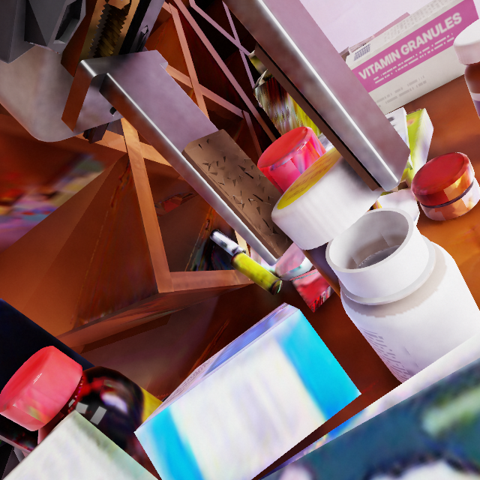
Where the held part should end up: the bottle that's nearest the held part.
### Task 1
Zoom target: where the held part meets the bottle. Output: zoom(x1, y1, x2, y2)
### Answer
zoom(240, 130, 450, 340)
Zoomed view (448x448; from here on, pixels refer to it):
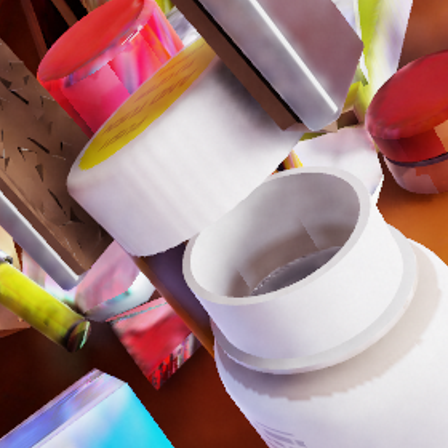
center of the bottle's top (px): (269, 231)
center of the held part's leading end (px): (216, 167)
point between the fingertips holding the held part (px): (202, 174)
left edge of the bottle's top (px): (184, 279)
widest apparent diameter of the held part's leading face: 254 px
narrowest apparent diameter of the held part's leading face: 73 px
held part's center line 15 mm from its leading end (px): (150, 99)
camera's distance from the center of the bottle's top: 12.6 cm
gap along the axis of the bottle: 14.7 mm
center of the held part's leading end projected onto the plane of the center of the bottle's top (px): (258, 234)

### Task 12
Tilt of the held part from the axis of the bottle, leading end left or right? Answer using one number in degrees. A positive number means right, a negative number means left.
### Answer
10

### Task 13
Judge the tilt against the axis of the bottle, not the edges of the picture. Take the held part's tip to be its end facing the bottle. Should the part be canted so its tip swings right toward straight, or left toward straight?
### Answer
Left

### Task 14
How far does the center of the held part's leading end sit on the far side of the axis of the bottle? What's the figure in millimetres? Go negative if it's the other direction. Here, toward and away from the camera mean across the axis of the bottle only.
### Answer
1.0

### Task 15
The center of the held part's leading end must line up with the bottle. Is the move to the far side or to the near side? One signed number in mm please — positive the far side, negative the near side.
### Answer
-1.0

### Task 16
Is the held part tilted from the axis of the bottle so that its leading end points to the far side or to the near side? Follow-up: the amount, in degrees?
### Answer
near side, 13°

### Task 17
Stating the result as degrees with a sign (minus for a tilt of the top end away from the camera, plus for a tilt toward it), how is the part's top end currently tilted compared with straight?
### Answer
-13°
